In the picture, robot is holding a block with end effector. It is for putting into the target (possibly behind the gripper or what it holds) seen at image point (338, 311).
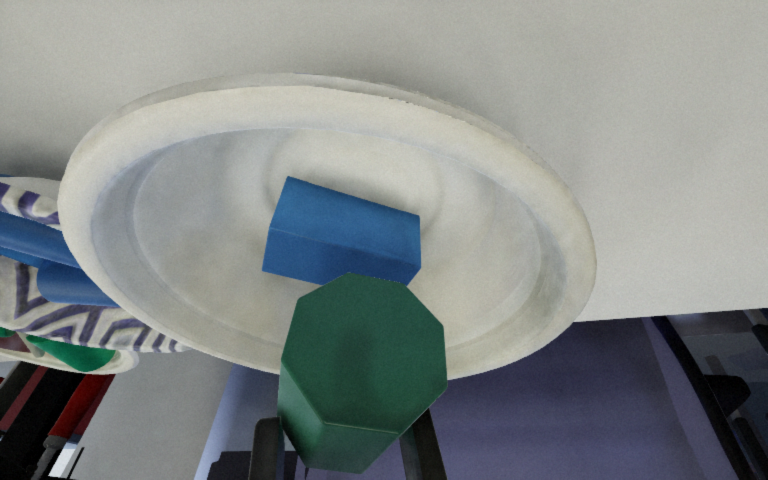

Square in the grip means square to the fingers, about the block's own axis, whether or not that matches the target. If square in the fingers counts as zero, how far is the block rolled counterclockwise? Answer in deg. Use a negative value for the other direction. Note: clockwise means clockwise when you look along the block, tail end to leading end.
-7

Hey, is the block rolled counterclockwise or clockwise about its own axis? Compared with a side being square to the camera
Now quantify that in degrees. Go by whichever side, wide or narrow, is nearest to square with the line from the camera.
8 degrees clockwise

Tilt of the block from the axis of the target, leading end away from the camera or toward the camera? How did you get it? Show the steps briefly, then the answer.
Leading end at x=362, y=314
30 mm back along its center line: x=350, y=415
If it were straight, that would be at x=351, y=418
The difference has a component of 2.4 px toward the camera
At about 0.95 px/mm, that's 2.4 / 0.95 = 2.5 mm
Its tail end leans asin(2.5 / 30) = 5° that way, so its leading end points away from the camera
Answer: away

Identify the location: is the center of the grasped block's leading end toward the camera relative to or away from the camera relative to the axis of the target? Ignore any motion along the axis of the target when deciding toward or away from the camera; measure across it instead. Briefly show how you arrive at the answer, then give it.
Leading end at x=362, y=314, target at x=338, y=311
Gap along the axis ≈ 3.2 mm
Pushed straight in, it lands at x=363, y=305
Its miss has a component of 9.6 px toward the camera
Scale that way ≈ 1.46 px/mm
Offset = 9.6 / 1.46 = 6.6 mm
Answer: toward

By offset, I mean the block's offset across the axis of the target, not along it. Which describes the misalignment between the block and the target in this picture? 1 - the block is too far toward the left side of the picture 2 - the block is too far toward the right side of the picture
2

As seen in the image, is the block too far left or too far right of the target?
Too far right
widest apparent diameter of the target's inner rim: 477 px
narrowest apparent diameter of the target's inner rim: 245 px
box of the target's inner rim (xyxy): [96, 128, 568, 381]
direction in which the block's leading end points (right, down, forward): [0.06, -0.71, 0.70]
